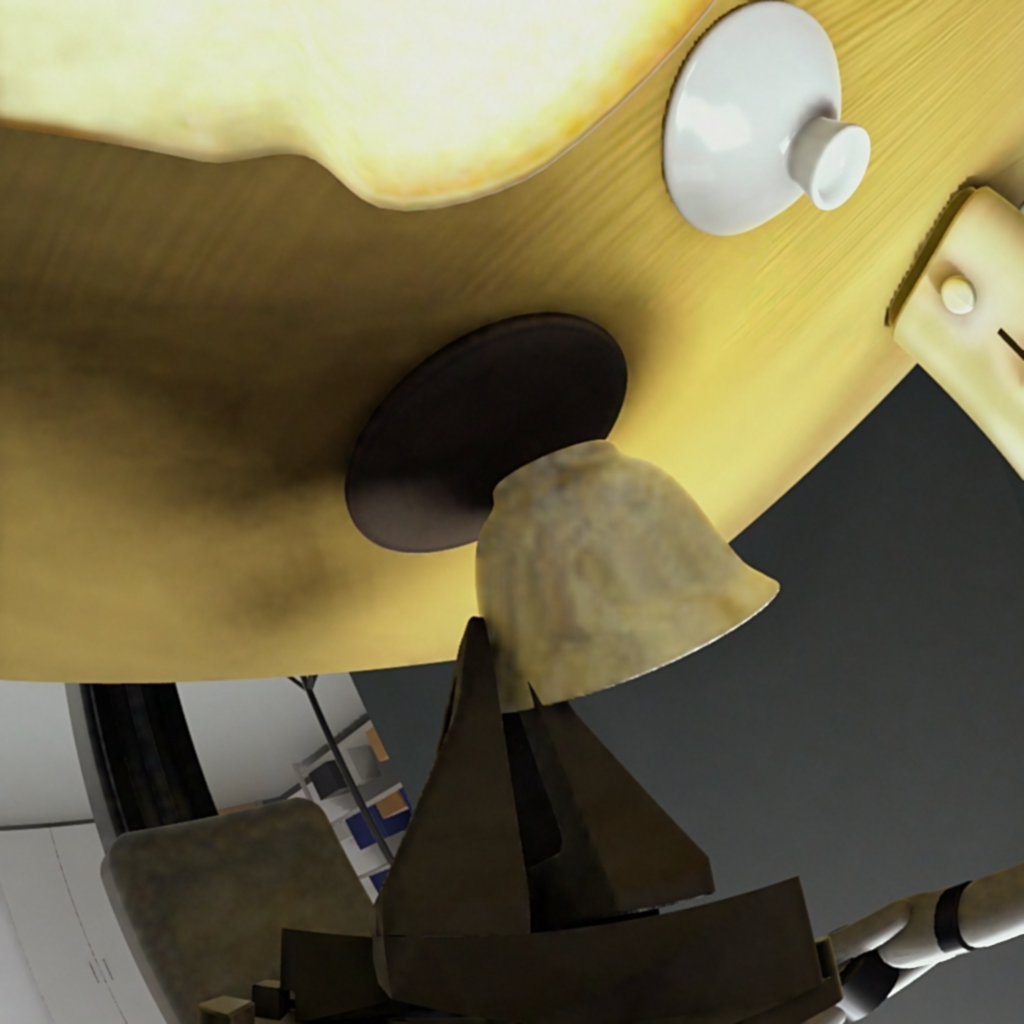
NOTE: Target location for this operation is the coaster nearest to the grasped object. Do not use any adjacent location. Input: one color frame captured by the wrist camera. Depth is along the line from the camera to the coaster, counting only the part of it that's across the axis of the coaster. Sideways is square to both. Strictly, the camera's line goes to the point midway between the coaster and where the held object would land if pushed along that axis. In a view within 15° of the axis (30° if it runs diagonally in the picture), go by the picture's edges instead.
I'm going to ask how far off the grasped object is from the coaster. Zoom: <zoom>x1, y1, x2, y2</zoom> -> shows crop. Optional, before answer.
<zoom>300, 170, 930, 800</zoom>
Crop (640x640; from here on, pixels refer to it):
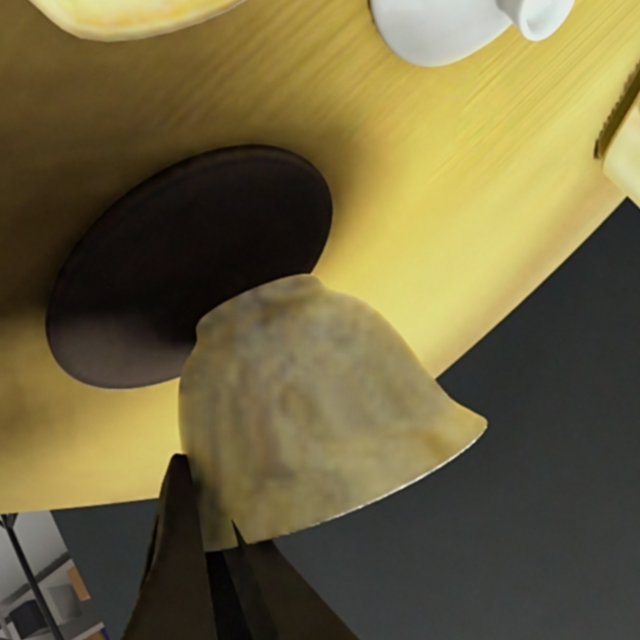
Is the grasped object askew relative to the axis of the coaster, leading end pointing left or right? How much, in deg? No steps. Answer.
14 degrees right
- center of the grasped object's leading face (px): x=258, y=303
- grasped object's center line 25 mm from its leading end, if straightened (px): x=310, y=374
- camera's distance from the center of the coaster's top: 16.2 cm
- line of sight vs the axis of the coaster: 58 degrees
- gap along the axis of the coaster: 19.7 mm
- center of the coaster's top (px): x=204, y=289
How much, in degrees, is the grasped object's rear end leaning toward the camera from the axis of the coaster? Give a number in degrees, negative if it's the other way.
-15
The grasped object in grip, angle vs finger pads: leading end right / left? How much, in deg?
26 degrees left
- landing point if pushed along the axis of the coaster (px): x=221, y=256
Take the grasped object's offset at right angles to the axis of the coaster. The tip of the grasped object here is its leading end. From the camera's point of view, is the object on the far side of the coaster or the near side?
The near side
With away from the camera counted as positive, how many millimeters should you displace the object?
9.1 mm
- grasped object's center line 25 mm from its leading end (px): x=293, y=389
